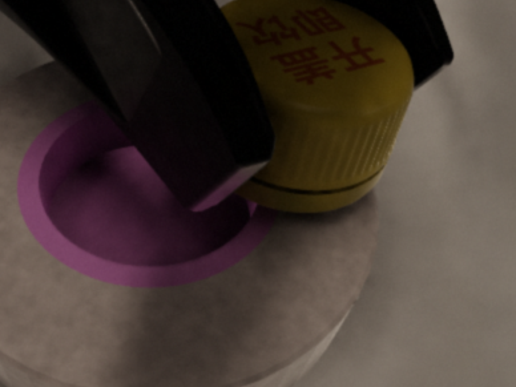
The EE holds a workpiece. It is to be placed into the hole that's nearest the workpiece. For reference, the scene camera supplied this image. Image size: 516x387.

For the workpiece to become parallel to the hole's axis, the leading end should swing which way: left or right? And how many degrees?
right, 1 degree

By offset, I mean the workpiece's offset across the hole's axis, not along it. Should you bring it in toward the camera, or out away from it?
In toward the camera

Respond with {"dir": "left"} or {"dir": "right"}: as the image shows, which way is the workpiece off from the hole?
{"dir": "right"}

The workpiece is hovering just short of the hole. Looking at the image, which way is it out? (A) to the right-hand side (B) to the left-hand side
A

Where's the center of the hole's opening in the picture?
[149, 173]

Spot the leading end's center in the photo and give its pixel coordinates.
[289, 134]

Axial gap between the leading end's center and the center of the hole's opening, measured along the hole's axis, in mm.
3.7 mm

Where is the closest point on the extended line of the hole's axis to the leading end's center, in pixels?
[149, 155]

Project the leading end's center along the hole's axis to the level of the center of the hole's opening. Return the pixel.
[285, 151]
